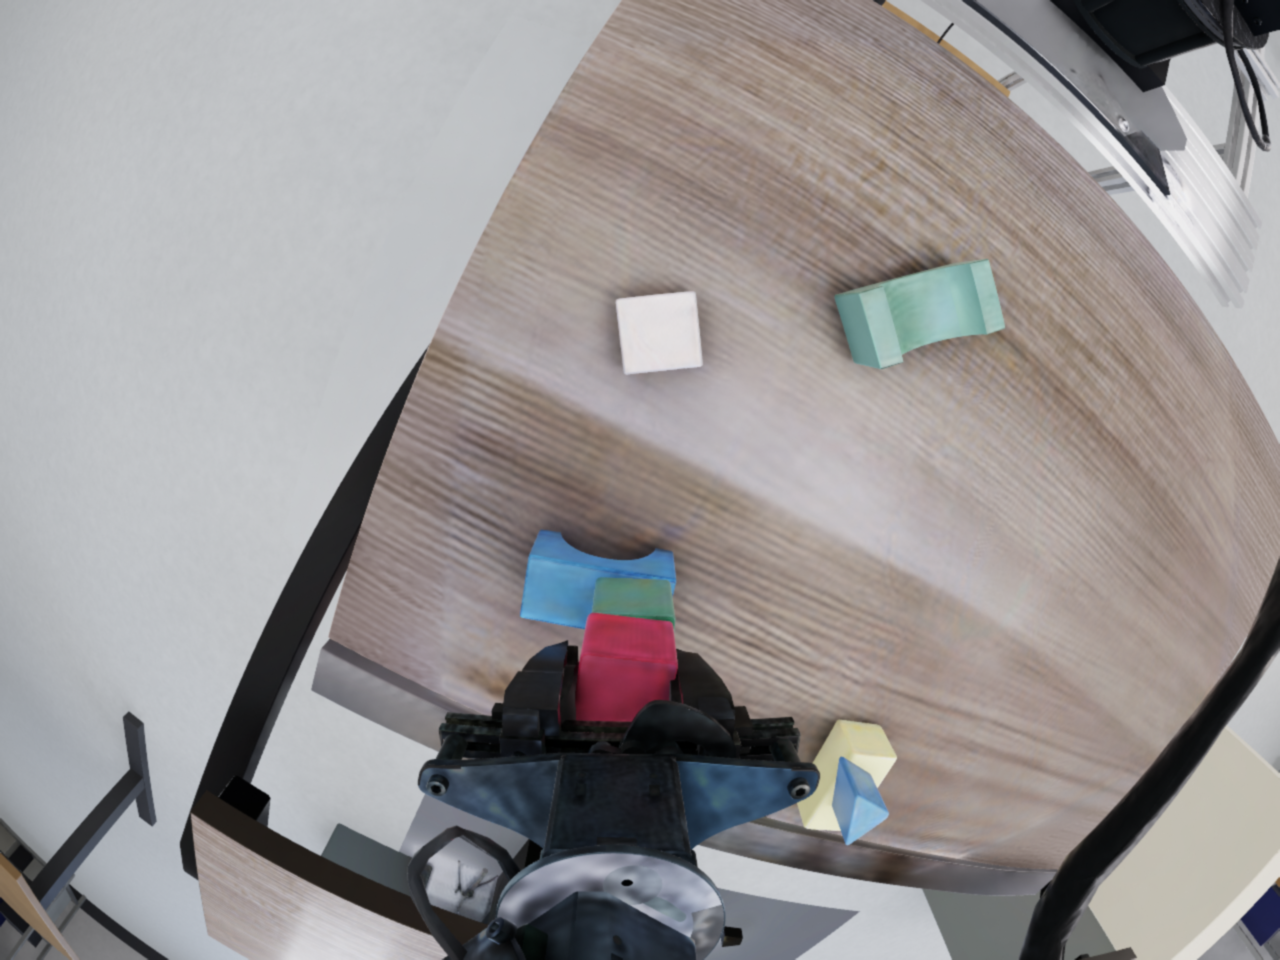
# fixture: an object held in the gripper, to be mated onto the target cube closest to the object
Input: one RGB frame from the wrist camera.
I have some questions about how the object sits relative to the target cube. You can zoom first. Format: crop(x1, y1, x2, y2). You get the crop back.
crop(530, 560, 710, 740)
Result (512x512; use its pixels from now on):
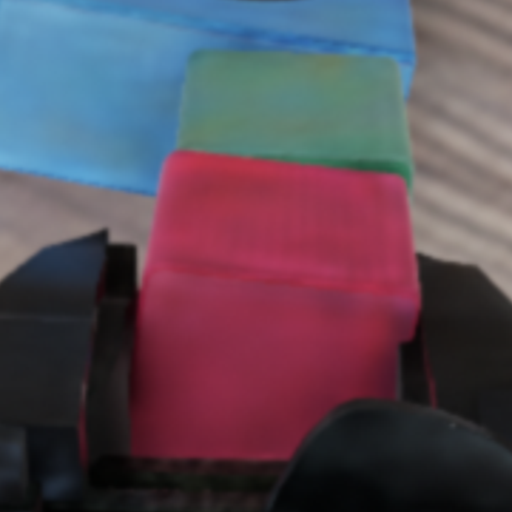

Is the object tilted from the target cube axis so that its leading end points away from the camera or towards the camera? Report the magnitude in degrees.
3.6° away

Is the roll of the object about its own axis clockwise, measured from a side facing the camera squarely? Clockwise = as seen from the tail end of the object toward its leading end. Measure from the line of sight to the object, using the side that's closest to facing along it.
yes

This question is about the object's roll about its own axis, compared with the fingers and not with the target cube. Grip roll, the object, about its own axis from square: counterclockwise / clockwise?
clockwise

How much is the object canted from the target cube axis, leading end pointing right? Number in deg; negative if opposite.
-0.7

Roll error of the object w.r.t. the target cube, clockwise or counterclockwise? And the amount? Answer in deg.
6.5° clockwise

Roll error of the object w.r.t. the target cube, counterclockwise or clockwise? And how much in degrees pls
6.5° clockwise
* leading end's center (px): (269, 264)
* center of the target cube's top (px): (289, 257)
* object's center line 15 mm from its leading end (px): (268, 327)
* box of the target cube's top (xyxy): [170, 149, 416, 354]
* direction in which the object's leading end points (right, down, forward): [-0.02, -0.21, 0.98]
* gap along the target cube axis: 1.6 mm
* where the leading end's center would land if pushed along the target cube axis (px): (269, 258)
